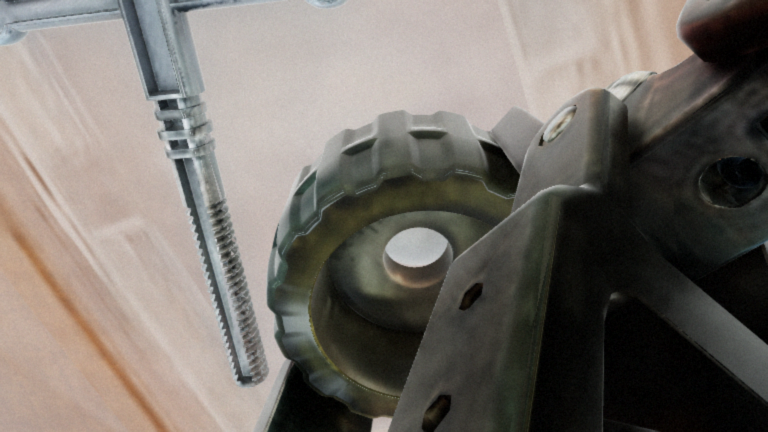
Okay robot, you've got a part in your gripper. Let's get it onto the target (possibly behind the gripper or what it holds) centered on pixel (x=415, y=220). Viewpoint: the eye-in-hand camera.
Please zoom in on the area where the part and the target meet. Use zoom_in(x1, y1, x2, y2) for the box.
zoom_in(220, 32, 620, 432)
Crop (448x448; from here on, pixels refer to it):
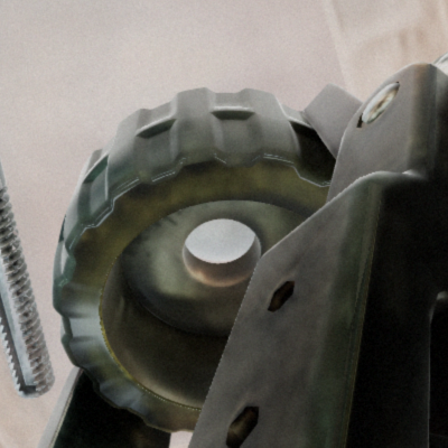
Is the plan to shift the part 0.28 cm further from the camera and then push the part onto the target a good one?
No. That move goes the wrong way. Swing the part's back end 5 deg to the left and 4 deg nearer to the camera, pivoting on its leading end. Move the part 0.28 cm nearer to the camera. Then guide it straight on.
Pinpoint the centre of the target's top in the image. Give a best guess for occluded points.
(219, 211)
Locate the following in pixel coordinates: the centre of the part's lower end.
(218, 229)
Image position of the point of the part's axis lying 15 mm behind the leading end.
(223, 268)
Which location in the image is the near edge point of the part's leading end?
(229, 84)
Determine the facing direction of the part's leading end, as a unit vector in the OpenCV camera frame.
[-0.01, -0.44, 0.90]
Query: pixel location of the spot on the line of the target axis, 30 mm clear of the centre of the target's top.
(214, 280)
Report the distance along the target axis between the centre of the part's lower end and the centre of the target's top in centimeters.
0.32 cm
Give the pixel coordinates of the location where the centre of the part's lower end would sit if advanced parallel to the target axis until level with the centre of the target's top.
(219, 223)
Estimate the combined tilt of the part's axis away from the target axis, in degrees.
7
